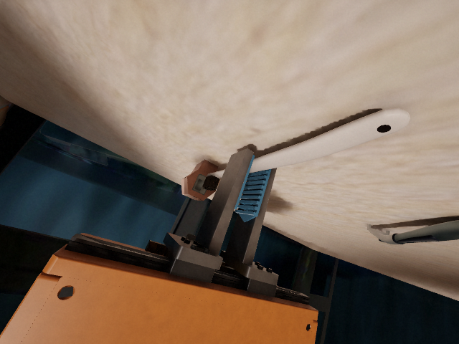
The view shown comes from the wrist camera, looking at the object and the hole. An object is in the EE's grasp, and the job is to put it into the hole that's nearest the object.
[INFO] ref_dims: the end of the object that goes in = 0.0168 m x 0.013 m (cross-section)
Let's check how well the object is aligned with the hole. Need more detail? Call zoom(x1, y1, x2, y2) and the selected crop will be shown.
zoom(150, 140, 250, 240)
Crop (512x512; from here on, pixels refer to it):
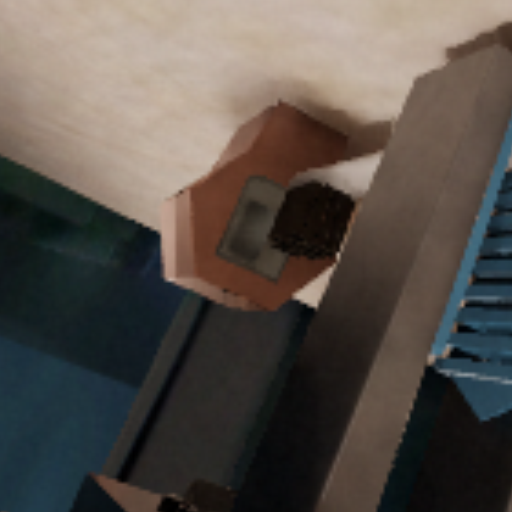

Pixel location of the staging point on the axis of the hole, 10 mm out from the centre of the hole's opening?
(276, 224)

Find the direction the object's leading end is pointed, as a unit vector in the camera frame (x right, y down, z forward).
[-0.51, 0.16, 0.84]

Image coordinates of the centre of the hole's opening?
(265, 227)

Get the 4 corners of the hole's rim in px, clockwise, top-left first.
(252, 175), (311, 205), (277, 279), (217, 250)

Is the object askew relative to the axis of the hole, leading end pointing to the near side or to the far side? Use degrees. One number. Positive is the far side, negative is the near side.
-7

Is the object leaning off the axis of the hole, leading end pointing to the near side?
yes

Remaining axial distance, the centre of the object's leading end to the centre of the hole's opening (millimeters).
Can't tell exactly from this far: about 9 to 33 mm. A closer look would help.

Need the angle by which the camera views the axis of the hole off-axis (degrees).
15 deg

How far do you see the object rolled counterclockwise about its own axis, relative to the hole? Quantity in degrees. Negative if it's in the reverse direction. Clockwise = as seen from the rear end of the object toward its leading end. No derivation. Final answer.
2

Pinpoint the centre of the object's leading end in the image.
(294, 220)

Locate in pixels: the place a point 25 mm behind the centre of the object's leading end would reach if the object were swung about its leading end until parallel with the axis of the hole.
(329, 213)

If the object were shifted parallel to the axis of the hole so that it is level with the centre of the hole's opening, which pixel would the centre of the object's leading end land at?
(271, 225)
